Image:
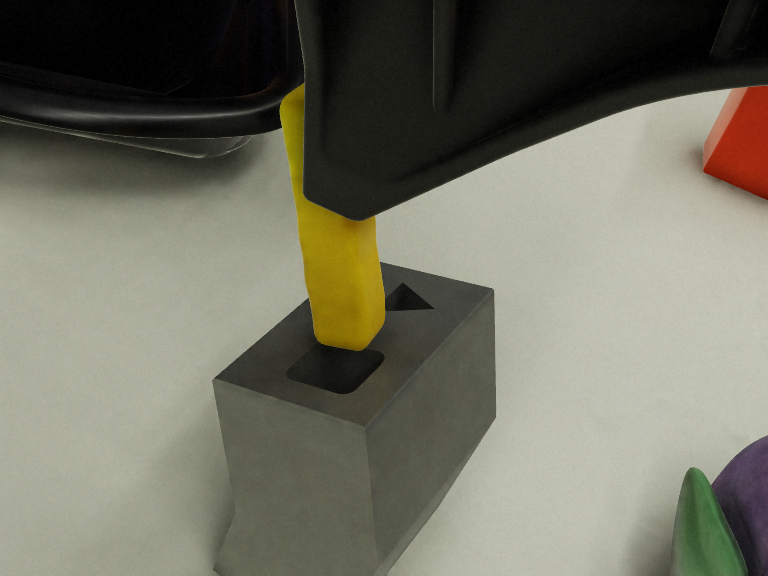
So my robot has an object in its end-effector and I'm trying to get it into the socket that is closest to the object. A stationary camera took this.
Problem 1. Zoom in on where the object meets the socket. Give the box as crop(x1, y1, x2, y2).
crop(250, 140, 500, 390)
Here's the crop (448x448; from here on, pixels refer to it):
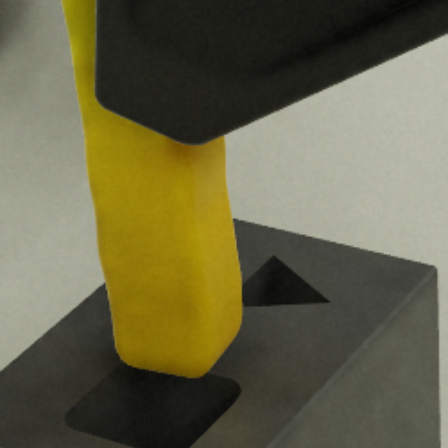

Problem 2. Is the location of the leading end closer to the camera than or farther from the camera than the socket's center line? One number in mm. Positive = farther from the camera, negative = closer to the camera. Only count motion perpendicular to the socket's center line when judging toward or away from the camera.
6.3

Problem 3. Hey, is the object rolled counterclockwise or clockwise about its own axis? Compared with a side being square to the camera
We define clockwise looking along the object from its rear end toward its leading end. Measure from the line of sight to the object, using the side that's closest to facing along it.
clockwise

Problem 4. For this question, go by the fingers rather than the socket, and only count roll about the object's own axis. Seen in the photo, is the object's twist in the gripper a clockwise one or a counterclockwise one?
It's a counterclockwise twist.

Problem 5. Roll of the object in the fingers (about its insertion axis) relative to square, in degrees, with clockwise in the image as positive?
-4.8°

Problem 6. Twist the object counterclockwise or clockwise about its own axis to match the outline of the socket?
clockwise

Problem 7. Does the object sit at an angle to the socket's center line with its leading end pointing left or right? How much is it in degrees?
right, 1.1 degrees

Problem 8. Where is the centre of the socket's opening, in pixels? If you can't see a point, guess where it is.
(153, 404)

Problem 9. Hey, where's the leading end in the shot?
(181, 354)

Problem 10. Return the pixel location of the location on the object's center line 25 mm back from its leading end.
(157, 159)

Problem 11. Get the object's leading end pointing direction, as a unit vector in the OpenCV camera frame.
[0.08, 0.85, 0.52]

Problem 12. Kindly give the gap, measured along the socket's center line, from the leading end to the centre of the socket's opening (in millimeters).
1.9 mm

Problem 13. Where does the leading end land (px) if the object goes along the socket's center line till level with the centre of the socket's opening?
(182, 368)

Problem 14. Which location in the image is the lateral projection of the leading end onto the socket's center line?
(152, 389)
